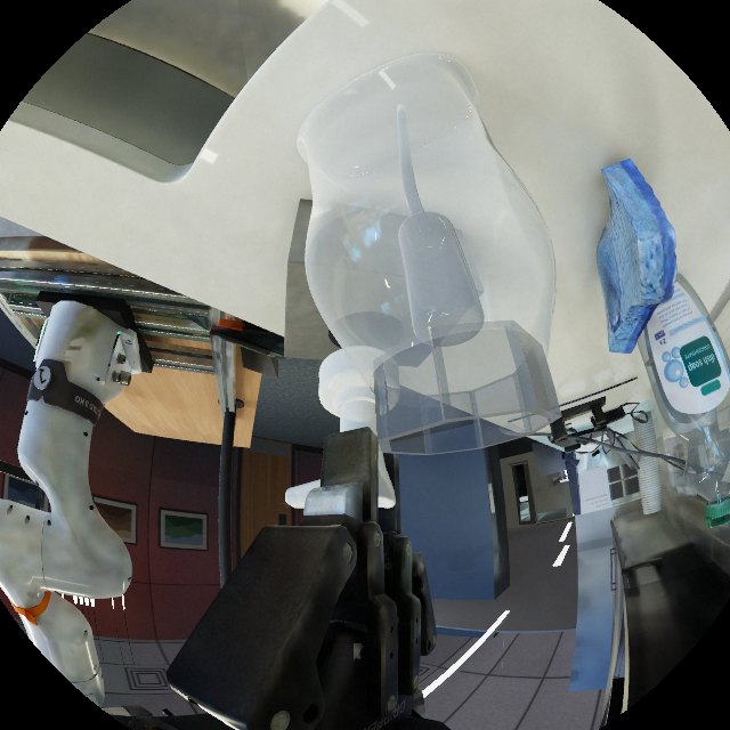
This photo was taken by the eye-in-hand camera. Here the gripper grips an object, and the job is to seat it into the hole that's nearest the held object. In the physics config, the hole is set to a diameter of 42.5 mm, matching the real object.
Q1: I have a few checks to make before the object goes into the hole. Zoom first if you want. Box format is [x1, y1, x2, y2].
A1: [270, 240, 500, 470]
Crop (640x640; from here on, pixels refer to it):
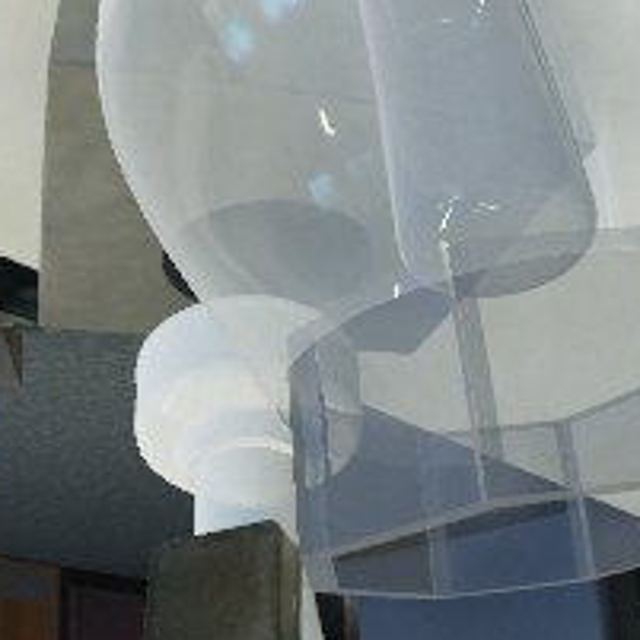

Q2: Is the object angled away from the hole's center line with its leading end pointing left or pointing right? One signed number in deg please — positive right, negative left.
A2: 0

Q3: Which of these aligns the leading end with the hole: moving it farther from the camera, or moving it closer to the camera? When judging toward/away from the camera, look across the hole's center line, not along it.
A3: closer

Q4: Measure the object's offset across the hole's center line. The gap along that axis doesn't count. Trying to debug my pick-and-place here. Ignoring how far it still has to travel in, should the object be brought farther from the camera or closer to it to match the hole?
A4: Closer

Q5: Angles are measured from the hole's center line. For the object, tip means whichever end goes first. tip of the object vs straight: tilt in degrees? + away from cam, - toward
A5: +17°

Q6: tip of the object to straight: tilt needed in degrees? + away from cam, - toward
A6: -17°
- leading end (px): [247, 375]
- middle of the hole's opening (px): [269, 263]
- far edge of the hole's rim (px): [270, 314]
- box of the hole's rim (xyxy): [162, 199, 375, 314]
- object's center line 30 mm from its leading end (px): [251, 510]
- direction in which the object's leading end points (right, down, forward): [-0.03, -0.73, 0.68]

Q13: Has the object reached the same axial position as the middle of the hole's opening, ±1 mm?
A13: no
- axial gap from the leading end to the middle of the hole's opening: 23 mm
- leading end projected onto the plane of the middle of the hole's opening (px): [244, 270]
